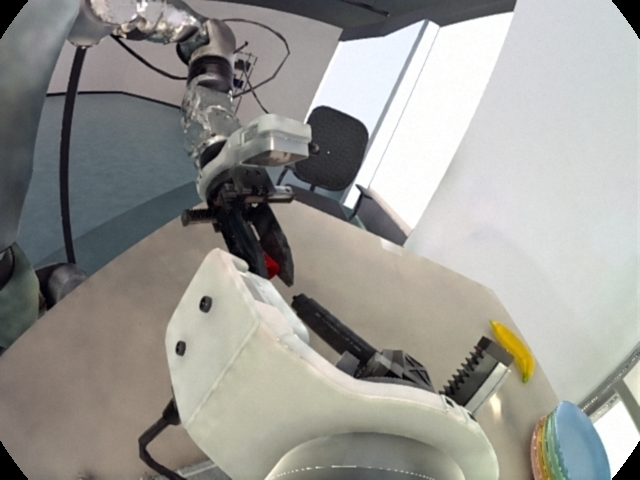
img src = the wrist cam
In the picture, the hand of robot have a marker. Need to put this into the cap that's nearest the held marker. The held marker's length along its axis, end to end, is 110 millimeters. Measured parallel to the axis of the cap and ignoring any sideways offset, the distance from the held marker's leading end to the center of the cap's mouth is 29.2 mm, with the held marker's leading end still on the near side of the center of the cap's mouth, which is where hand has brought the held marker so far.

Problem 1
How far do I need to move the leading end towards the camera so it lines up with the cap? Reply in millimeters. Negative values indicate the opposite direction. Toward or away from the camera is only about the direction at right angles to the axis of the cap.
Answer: -1
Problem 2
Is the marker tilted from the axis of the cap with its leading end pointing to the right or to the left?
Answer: Left
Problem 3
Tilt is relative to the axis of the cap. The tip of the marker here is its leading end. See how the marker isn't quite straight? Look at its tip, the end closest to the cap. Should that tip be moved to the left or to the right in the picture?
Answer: Right
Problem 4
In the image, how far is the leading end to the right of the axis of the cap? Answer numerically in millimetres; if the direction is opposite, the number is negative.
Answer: 1
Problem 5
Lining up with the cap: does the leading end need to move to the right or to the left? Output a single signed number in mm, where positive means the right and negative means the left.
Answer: -1
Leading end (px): [293, 296]
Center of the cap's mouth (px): [269, 272]
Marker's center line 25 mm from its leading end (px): [317, 317]
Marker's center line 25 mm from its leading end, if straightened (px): [315, 319]
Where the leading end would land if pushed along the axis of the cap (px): [270, 271]
